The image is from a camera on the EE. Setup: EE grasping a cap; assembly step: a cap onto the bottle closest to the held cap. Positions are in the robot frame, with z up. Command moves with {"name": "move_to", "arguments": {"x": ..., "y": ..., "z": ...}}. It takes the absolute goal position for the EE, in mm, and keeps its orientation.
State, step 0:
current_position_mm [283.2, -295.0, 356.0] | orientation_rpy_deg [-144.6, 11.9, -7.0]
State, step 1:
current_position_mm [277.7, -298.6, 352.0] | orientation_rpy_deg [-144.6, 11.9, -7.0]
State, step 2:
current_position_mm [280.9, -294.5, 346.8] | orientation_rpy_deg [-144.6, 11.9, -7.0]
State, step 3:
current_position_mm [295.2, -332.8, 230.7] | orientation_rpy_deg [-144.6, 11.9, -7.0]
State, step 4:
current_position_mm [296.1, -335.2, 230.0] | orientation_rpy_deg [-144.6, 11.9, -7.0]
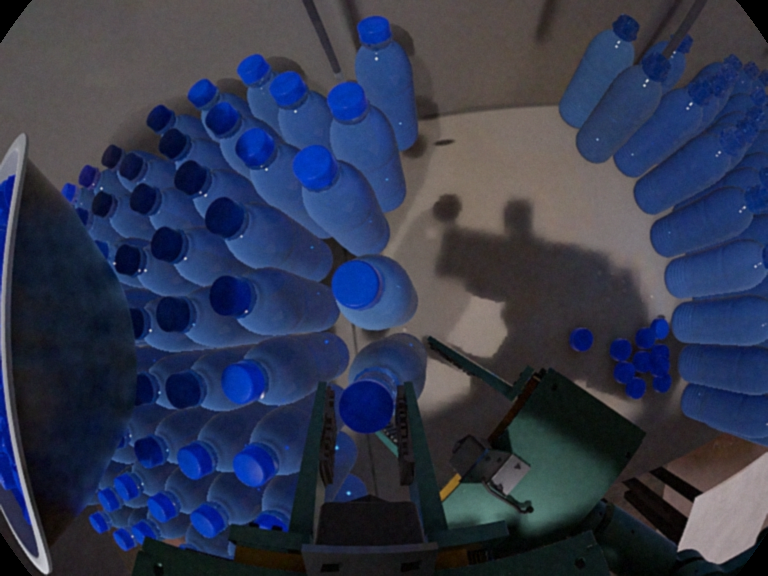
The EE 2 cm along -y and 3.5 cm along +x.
{"name": "move_to", "arguments": {"x": 331.1, "y": -355.2, "z": 230.0}}

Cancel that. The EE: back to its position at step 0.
{"name": "move_to", "arguments": {"x": 283.2, "y": -295.0, "z": 356.0}}
